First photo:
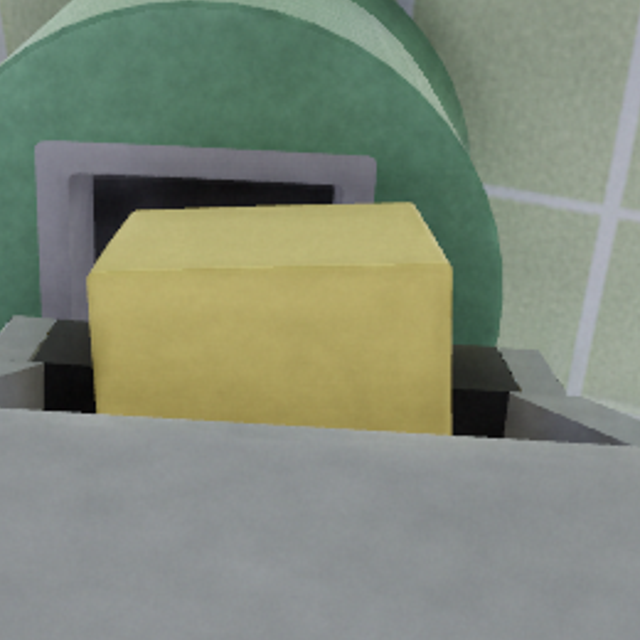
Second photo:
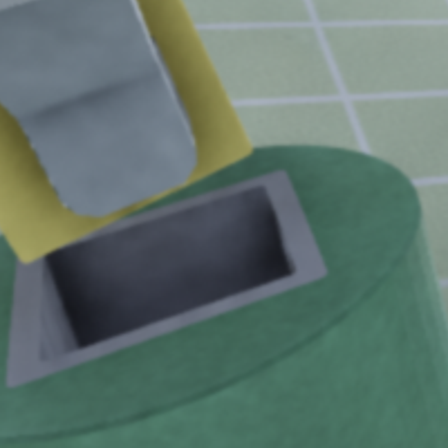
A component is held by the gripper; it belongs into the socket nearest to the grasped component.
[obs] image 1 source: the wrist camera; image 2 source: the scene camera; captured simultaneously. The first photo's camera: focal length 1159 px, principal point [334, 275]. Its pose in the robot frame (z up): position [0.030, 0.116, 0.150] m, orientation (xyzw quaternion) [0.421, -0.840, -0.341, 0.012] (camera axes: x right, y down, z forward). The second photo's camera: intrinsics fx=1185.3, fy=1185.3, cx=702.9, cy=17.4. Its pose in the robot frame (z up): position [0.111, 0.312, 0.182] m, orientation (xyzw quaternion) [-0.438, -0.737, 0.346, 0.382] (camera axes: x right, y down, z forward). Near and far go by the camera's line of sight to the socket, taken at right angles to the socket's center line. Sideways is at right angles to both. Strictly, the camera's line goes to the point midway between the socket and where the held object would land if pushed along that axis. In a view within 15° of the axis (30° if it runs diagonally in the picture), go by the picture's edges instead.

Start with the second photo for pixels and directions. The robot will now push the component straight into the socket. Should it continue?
Not yet. Swing the component's tail end 9° to the right, pivoting on its leading end. Roll it 4° clockwise, as seen from its tail end. Move the component 9.8 mm toward the viewer. Then guide it straight in.
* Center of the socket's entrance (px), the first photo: [204, 307]
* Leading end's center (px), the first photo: [277, 344]
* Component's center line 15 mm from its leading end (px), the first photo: [279, 382]
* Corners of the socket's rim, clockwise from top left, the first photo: [67, 172], [344, 185], [327, 430], [73, 421]
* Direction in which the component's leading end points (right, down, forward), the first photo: [-0.06, -0.22, 0.97]
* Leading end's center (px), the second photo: [131, 170]
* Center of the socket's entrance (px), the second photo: [165, 263]
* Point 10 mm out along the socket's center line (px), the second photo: [146, 208]
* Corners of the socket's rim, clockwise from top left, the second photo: [43, 253], [265, 183], [297, 273], [38, 363]
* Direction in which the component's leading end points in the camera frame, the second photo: [0.27, 0.88, 0.40]
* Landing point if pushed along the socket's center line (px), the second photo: [154, 238]
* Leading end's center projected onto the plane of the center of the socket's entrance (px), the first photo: [278, 303]
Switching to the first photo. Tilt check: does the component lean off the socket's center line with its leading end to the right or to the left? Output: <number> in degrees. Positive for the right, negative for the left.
0
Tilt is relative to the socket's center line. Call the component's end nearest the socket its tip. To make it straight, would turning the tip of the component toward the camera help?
Yes
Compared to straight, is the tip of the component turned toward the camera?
No
